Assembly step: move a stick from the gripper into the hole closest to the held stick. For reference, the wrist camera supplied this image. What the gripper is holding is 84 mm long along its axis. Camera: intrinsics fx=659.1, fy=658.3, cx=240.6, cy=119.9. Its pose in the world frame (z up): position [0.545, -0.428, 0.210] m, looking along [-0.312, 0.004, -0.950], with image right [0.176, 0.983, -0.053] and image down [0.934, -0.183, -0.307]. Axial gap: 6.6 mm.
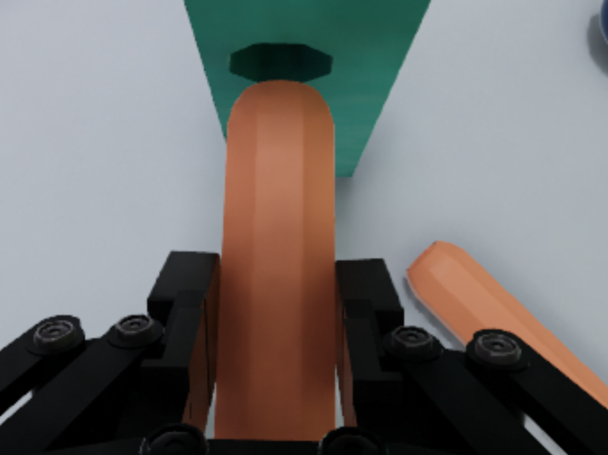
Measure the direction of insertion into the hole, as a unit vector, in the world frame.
[-0.98, 0.21, 0.00]
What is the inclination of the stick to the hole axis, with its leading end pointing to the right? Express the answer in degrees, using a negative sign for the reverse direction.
0
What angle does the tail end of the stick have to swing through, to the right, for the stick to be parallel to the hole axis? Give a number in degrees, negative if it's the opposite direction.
0
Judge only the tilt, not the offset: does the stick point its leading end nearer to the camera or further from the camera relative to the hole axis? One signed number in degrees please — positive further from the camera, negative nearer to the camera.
0
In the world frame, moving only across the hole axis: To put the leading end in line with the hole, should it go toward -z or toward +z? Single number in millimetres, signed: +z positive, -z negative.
-2.7
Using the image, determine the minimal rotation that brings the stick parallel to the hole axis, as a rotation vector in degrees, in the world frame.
[0, 0, 0]
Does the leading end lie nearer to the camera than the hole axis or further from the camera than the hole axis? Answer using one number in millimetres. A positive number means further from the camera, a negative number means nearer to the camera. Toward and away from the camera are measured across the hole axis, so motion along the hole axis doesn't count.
-2.7
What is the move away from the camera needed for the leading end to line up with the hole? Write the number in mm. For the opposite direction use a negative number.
2.7
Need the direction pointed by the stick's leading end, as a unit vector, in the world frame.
[-0.98, 0.21, 0.01]
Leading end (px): [281, 92]
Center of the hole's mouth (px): [279, 65]
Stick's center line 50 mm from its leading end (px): [275, 384]
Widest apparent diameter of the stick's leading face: 83 px
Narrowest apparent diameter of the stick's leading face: 28 px
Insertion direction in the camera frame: [0.04, -0.95, 0.31]
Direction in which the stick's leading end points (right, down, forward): [0.04, -0.95, 0.30]
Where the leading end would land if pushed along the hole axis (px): [281, 59]
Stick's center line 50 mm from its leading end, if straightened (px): [274, 384]
